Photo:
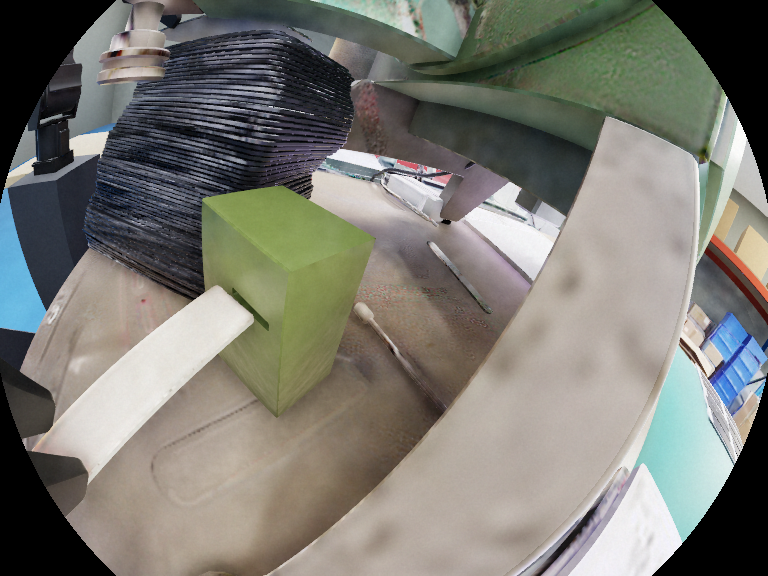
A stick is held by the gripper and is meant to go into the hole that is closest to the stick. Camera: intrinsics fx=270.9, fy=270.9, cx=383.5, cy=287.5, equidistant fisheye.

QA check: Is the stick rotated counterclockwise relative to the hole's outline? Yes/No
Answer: No

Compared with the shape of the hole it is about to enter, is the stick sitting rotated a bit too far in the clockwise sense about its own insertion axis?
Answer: Yes

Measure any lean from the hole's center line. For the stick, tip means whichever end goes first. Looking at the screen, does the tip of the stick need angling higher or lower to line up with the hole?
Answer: Lower

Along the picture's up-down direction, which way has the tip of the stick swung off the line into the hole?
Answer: Upward

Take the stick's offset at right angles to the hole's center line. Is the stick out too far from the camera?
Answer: Yes

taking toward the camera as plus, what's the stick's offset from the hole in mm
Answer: -3.5 mm
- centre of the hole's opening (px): (249, 308)
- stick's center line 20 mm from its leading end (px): (183, 342)
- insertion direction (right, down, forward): [0.51, -0.35, 0.79]
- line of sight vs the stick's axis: 68°
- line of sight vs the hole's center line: 65°
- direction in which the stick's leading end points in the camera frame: [0.44, -0.51, 0.74]
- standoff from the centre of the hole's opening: 1.7 mm
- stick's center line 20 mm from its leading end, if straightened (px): (176, 330)
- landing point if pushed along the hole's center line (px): (239, 299)
